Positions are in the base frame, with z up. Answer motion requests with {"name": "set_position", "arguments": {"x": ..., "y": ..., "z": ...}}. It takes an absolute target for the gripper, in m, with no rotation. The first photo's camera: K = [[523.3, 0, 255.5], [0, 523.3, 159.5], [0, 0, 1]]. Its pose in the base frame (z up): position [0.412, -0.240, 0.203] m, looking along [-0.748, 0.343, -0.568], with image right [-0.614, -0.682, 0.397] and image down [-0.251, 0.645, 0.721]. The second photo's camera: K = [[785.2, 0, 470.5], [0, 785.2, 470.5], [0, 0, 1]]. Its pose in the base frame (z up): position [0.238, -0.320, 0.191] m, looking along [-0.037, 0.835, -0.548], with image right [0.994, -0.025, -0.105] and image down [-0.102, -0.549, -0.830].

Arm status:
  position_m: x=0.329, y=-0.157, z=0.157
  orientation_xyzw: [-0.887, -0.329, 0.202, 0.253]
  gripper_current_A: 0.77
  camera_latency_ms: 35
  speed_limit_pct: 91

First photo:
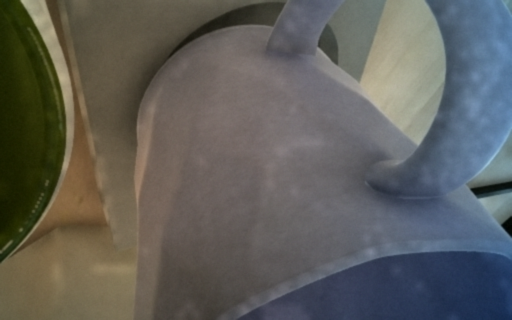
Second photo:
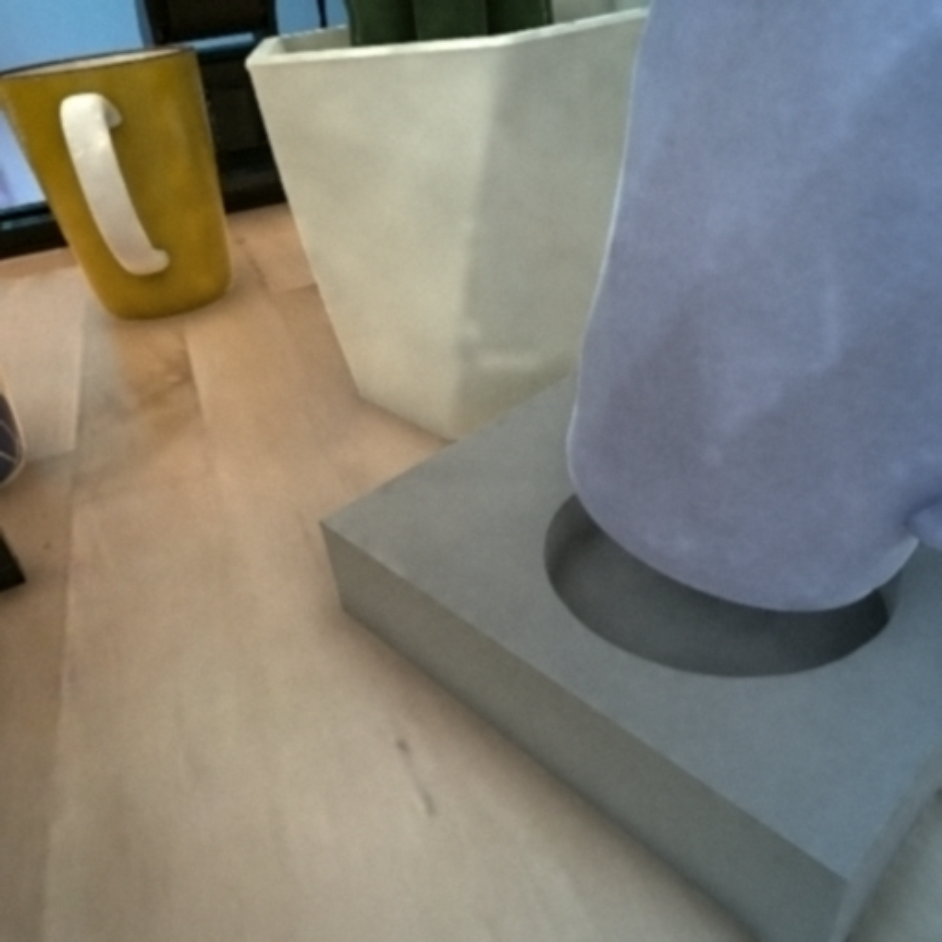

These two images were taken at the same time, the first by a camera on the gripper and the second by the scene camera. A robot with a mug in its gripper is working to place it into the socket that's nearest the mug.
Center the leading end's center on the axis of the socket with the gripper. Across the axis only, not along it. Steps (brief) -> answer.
Now at x=0.329, y=-0.157, z=0.157
Move by x=-0.003, y=-0.005, z=0.000
x: 0.329 - 0.003 = 0.326
y: -0.157 - 0.005 = -0.162
z: 0.157 + 0.000 = 0.157
=> {"name": "set_position", "arguments": {"x": 0.326, "y": -0.162, "z": 0.157}}
